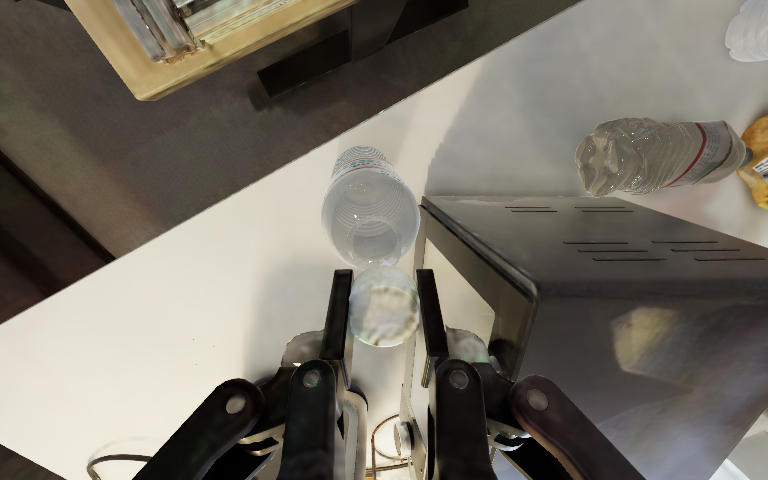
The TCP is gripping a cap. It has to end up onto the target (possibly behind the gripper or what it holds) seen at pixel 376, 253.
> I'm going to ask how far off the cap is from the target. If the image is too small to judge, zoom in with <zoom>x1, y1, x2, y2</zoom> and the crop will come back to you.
<zoom>310, 200, 460, 350</zoom>
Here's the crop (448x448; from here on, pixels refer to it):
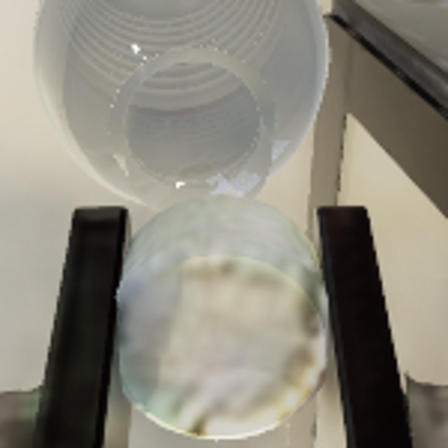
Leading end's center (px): (220, 290)
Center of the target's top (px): (199, 160)
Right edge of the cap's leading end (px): (323, 274)
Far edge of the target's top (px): (210, 223)
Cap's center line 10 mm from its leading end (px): (221, 330)
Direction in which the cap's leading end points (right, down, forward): [-0.01, -0.30, 0.95]
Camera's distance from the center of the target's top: 14.7 cm
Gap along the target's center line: 33.9 mm
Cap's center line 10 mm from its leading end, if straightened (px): (228, 338)
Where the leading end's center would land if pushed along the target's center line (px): (199, 171)
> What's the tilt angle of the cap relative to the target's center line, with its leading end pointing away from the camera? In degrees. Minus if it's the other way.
7
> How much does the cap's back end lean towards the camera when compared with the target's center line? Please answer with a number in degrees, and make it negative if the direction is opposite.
7
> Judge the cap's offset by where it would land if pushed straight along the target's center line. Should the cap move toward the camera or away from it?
toward
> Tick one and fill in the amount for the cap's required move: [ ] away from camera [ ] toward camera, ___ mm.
Toward camera, 2.0 mm
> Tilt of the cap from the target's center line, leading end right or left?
Right
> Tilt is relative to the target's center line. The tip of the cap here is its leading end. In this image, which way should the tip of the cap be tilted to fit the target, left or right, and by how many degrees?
Left, 4 degrees
